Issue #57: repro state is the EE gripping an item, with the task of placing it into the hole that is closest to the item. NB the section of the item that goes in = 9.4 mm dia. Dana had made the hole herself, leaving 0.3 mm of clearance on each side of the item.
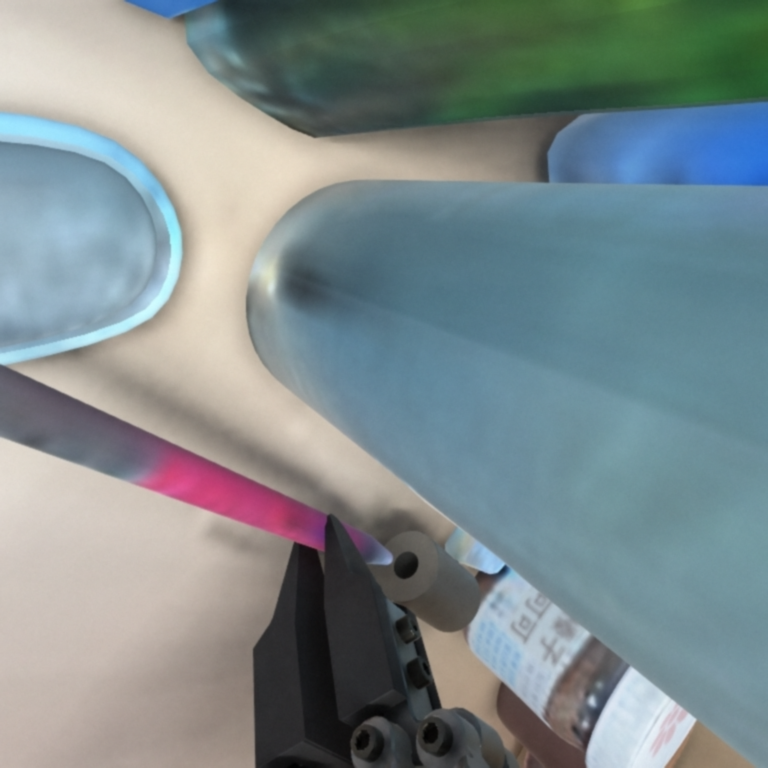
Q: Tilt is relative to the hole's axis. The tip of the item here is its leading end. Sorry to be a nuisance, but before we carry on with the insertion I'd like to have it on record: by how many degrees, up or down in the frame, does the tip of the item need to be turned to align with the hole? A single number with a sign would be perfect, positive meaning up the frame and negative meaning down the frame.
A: -6°
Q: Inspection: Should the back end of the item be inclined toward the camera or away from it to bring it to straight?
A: The back end should be inclined 10° away from the camera.
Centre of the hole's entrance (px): (406, 565)
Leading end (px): (387, 558)
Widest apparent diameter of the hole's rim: 28 px
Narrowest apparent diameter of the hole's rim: 23 px
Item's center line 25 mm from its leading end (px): (353, 544)
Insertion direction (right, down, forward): [0.49, 0.56, 0.67]
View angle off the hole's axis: 34°
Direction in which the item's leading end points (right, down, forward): [0.42, 0.42, 0.80]
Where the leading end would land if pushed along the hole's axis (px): (402, 569)
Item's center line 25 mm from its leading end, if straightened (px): (349, 530)
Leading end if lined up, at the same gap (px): (390, 553)
